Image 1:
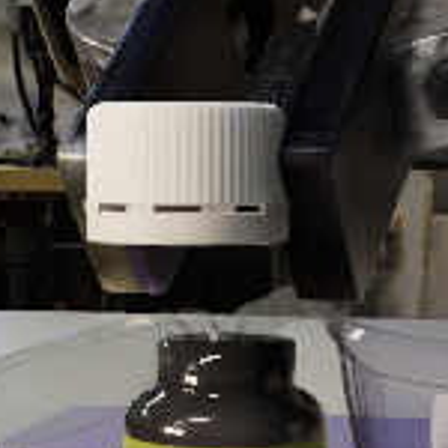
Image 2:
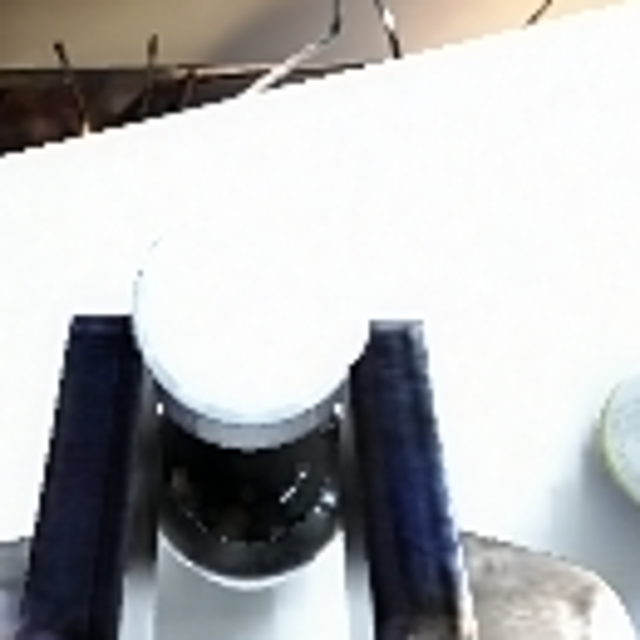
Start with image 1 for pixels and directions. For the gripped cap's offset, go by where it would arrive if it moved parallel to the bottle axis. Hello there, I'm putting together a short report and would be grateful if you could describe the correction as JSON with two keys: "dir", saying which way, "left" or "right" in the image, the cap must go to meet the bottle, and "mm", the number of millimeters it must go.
{"dir": "right", "mm": 4.2}
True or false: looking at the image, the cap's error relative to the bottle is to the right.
False
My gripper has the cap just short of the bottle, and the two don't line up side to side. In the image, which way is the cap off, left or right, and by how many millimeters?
Left, 4.2 mm
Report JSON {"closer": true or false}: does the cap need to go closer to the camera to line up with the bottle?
{"closer": false}
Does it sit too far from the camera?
No.
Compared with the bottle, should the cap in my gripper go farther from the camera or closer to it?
It should go farther from the camera.
